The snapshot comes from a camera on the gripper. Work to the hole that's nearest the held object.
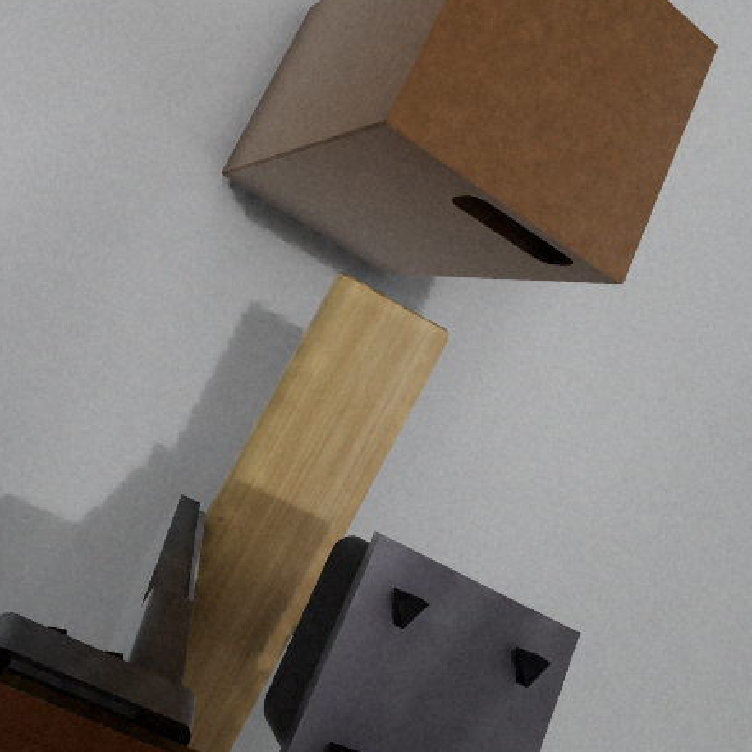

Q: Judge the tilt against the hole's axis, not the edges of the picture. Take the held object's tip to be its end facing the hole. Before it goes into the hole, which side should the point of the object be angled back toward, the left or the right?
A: It should be angled back toward the left.
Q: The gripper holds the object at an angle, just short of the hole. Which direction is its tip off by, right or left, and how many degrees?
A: Right, 4 degrees
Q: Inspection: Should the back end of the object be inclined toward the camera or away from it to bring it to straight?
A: The back end should be inclined 8° toward the camera.
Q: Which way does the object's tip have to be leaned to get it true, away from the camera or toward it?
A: Away
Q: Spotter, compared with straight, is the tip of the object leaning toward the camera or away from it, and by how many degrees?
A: Toward the camera, 8°
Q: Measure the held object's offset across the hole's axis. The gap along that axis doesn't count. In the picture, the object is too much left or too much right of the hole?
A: Too much left
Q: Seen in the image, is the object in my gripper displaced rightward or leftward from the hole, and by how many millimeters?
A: Leftward, 17 mm
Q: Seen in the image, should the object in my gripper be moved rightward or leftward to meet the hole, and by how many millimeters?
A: Rightward, 17 mm
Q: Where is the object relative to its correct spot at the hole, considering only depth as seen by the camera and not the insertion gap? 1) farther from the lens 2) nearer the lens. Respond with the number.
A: 1
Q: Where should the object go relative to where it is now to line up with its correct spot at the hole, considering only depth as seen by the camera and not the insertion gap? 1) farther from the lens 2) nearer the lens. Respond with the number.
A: 2
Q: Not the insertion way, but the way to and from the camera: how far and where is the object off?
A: 7 mm too far from the camera
